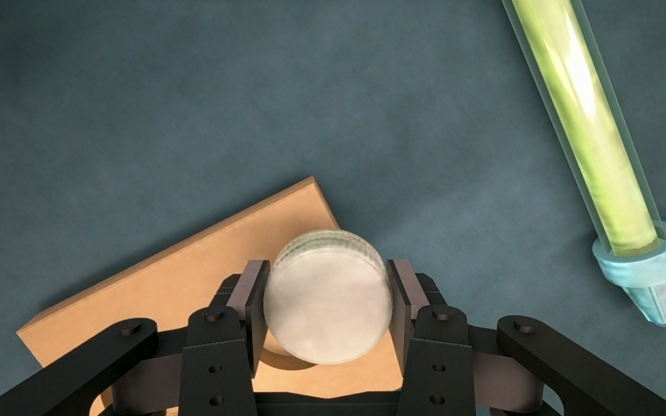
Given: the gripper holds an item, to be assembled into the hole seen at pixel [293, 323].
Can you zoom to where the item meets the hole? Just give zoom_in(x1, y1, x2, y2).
zoom_in(90, 36, 470, 416)
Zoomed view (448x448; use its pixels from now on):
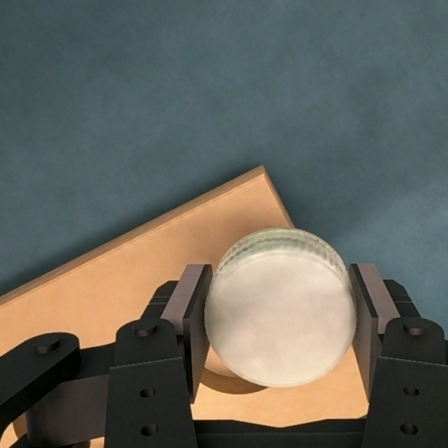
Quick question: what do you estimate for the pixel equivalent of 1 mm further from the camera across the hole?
2.6
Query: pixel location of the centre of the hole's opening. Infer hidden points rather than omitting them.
(240, 339)
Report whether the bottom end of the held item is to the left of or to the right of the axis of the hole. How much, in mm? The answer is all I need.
Right, 14.0 mm
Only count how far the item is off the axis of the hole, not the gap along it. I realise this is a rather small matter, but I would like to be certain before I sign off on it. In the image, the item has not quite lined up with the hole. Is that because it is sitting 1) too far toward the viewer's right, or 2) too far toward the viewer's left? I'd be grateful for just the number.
1
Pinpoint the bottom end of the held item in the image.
(281, 293)
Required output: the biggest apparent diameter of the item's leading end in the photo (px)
139 px
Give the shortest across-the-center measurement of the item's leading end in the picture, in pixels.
129 px
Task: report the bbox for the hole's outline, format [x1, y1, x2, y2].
[176, 280, 302, 394]
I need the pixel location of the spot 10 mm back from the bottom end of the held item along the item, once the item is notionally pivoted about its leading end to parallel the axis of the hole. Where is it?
(283, 308)
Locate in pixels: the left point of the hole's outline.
(177, 344)
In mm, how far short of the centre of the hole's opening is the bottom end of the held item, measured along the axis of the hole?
23.8 mm
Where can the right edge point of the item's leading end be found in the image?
(350, 290)
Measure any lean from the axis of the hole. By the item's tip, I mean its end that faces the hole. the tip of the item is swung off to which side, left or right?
right
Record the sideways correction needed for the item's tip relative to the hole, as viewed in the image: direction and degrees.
Left, 5°
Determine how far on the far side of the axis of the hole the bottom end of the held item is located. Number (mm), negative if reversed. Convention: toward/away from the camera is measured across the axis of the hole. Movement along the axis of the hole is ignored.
-26.6
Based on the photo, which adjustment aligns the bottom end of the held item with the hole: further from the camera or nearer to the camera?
Further
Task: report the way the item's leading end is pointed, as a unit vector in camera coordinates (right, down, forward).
[0.00, -0.23, 0.97]
